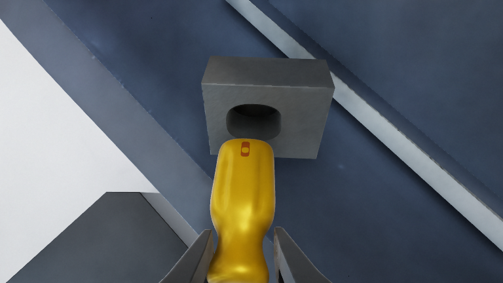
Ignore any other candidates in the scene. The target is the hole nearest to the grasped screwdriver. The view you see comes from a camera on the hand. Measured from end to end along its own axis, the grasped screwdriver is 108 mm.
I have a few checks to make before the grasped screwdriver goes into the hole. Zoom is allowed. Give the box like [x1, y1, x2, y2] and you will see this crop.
[190, 3, 470, 283]
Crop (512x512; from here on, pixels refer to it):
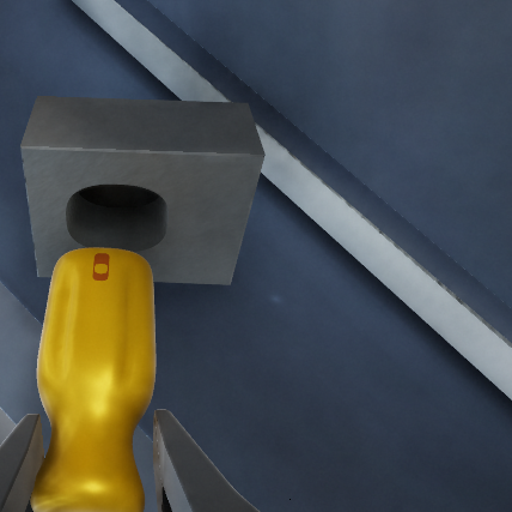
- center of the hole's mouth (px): (116, 220)
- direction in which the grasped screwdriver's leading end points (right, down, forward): [0.04, -0.73, 0.68]
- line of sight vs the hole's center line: 40°
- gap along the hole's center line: 10.2 mm
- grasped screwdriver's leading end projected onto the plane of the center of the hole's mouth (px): (105, 244)
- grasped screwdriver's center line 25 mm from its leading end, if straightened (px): (97, 345)
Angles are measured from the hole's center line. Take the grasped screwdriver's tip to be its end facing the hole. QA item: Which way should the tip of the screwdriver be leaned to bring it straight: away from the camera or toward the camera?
The tip should be leaned 3° away from the camera.
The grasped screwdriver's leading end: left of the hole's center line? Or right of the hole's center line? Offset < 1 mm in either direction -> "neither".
left
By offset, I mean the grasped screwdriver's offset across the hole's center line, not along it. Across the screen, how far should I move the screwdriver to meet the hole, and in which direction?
2.7 mm to the right
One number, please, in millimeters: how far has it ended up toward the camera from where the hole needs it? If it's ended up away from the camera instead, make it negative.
-9.4 mm
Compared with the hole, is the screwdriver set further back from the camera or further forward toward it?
Further back
